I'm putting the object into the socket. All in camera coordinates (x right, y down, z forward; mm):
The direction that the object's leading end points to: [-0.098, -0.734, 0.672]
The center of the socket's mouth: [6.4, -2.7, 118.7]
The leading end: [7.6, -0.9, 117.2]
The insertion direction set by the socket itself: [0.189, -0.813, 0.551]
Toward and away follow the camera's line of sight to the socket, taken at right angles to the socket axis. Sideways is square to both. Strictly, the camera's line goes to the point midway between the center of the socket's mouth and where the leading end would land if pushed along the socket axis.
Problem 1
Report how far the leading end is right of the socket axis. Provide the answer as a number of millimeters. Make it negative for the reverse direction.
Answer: +1.6
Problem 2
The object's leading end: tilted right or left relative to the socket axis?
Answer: left
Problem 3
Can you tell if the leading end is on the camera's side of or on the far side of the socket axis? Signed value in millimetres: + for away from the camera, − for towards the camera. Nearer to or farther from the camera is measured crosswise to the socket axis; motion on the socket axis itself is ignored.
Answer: -0.3
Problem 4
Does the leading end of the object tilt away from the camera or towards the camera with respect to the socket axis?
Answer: away
